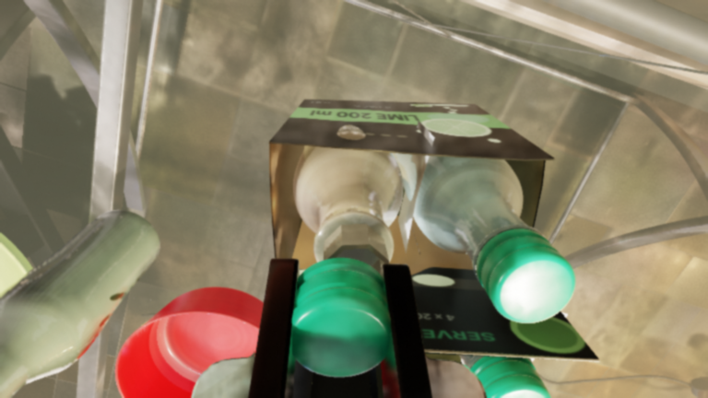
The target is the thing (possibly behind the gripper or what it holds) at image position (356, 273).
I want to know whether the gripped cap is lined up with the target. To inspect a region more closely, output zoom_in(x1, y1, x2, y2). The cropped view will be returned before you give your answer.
zoom_in(270, 208, 460, 398)
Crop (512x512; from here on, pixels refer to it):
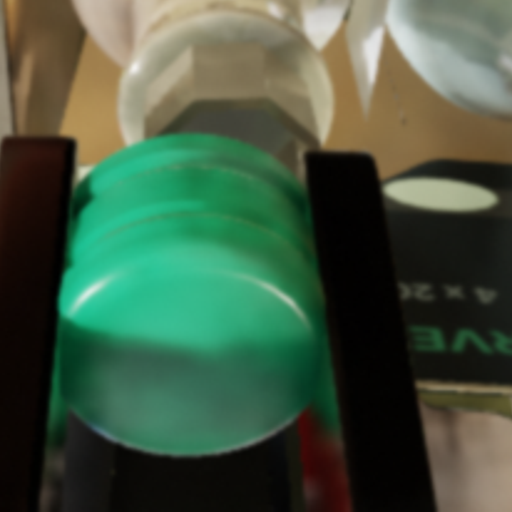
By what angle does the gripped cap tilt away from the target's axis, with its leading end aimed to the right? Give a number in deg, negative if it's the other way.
1
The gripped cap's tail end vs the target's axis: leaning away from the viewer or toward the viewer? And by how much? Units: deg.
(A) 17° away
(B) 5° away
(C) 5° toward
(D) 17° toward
B
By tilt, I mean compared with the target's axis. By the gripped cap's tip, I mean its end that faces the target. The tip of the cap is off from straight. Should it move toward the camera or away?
away
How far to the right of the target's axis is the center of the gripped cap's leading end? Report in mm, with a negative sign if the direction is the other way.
-4.9
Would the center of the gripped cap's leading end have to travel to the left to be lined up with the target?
No
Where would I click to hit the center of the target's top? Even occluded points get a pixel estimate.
(232, 176)
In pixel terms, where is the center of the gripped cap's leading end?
(189, 236)
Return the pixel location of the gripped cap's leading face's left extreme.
(60, 243)
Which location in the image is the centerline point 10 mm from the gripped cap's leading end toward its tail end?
(190, 309)
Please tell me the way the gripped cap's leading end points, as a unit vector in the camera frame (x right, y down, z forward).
[-0.04, -0.46, 0.89]
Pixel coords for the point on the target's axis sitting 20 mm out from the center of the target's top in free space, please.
(243, 296)
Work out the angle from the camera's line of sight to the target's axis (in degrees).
33
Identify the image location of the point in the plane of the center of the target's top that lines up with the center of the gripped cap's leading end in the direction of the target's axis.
(187, 179)
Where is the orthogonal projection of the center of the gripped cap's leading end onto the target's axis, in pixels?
(237, 232)
